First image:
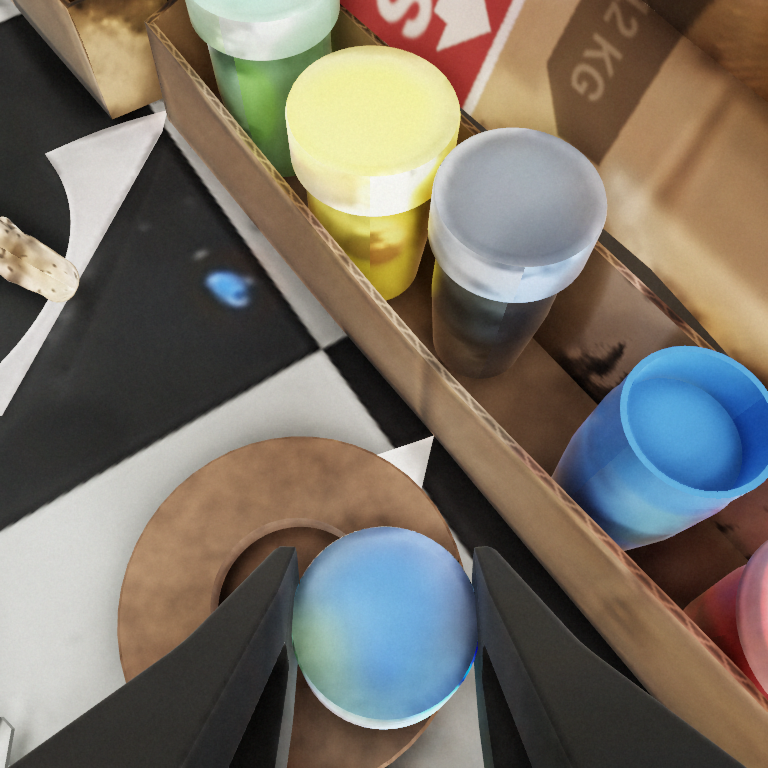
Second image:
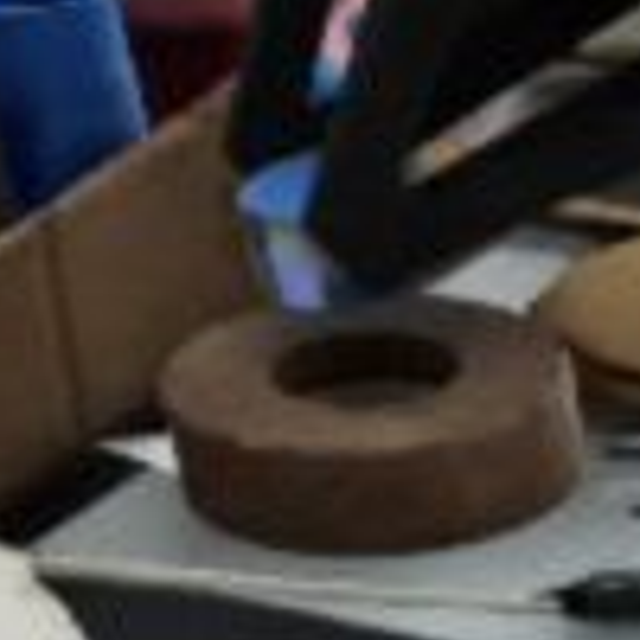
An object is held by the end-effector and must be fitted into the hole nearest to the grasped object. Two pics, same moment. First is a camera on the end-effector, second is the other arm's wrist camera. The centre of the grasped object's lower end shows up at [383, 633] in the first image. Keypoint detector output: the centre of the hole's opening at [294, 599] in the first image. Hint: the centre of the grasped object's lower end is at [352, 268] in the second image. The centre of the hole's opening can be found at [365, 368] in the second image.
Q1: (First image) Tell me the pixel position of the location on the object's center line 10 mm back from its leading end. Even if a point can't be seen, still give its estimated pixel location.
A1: [385, 619]

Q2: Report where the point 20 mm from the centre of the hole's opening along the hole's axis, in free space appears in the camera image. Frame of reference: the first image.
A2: [282, 581]

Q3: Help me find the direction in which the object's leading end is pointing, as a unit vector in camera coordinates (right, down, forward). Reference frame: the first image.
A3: [-0.03, 0.50, 0.87]

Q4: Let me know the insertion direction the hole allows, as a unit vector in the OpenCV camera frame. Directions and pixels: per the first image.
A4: [-0.02, 0.41, 0.91]

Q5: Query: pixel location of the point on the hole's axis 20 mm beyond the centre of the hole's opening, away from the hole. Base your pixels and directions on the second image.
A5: [339, 222]

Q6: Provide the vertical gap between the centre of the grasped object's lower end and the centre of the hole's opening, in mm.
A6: 8 mm

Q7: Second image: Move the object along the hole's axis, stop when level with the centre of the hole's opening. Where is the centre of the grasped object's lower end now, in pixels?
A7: [362, 325]

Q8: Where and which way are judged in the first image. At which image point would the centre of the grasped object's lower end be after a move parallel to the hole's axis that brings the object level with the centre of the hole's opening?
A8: [382, 637]

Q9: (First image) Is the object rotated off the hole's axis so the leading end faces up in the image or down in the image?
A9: Down

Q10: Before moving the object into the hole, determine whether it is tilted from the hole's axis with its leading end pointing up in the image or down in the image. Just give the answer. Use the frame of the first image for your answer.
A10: Down

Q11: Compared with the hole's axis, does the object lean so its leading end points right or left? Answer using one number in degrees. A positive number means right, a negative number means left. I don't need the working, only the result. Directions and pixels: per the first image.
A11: 0

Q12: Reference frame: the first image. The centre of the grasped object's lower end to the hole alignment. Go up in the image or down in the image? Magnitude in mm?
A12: Up, 6 mm

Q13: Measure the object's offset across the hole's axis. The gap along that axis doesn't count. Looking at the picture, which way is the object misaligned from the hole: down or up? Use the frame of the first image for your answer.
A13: Down

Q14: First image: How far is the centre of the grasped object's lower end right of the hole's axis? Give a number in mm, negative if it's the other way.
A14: +16

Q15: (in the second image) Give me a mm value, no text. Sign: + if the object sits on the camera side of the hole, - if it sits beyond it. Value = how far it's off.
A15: -17
